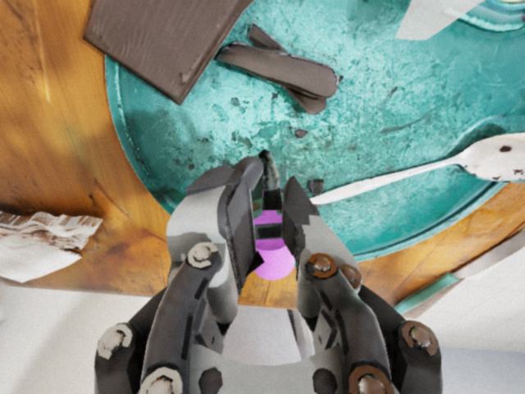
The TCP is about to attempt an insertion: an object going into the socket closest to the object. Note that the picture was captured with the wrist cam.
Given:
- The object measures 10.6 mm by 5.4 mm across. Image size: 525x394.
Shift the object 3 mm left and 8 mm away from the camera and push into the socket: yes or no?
No. Tilt the object's back end 12° away from the camera, pivoting on its leading end. Then make that move, and slide it straight in.
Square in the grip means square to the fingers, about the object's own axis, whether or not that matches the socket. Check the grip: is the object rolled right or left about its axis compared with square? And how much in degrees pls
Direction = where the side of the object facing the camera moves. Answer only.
Right, 1°
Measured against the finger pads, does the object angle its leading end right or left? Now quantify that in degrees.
Right, 3°
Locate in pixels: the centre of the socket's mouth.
(269, 231)
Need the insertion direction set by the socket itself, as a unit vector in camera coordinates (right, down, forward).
[0.09, 0.75, 0.66]
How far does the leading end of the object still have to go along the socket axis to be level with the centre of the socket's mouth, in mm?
27 mm
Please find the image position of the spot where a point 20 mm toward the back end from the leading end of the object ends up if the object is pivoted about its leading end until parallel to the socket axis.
(269, 176)
